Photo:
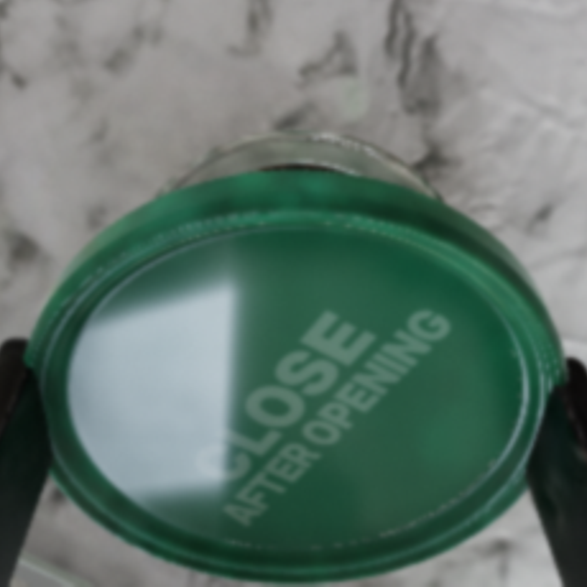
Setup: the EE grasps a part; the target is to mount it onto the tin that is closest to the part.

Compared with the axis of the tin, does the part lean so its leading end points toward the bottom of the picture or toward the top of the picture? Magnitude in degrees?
Up, 27 deg
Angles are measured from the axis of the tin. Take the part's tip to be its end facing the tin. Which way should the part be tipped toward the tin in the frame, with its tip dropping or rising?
dropping
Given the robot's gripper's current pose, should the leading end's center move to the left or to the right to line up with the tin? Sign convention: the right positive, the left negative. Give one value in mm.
0.1
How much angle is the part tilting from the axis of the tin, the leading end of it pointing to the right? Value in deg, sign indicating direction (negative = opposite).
-1
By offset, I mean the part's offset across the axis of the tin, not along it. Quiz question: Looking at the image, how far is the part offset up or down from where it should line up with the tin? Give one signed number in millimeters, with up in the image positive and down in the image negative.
-3.9 mm
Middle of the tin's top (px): [296, 315]
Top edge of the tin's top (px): [297, 126]
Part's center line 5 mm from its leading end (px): [293, 419]
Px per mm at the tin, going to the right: 4.4
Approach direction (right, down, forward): [0.02, -0.05, 1.00]
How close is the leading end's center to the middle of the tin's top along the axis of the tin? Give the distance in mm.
Hard to tell when looking along the axis: probably 35 to 52 mm. A look from the side would help.
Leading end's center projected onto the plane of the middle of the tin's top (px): [296, 332]
